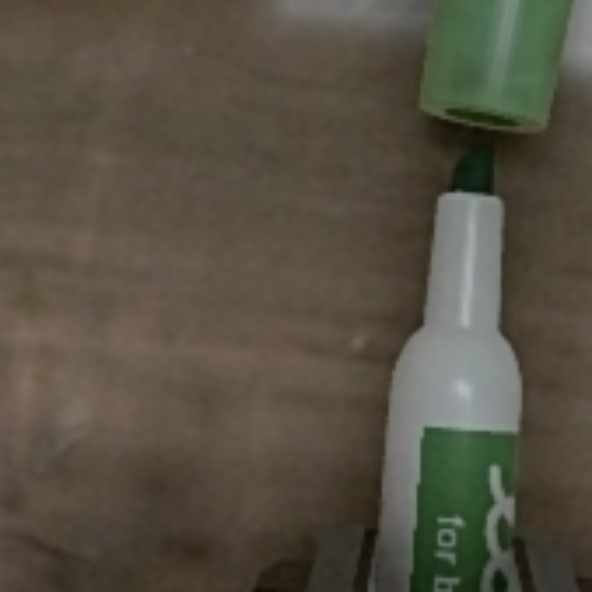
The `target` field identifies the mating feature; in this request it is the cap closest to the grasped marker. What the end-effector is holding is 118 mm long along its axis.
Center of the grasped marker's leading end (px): (481, 145)
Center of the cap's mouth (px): (482, 117)
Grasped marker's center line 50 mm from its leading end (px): (451, 547)
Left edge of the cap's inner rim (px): (442, 110)
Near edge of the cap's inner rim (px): (483, 112)
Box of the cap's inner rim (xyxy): [443, 108, 520, 126]
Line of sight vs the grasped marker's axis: 79°
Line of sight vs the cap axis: 81°
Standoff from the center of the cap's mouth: 0.0032 m
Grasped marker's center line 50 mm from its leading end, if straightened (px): (409, 538)
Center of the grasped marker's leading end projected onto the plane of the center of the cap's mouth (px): (486, 120)

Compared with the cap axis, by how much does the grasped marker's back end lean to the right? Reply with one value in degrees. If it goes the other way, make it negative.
6

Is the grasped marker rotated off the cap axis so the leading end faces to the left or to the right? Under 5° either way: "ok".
Left

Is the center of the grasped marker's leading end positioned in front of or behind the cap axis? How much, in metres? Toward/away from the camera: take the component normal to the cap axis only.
Hard to tell from this view: somewhere between 0.0050 m in front and 0.0070 m behind. A closer look or another angle would help.
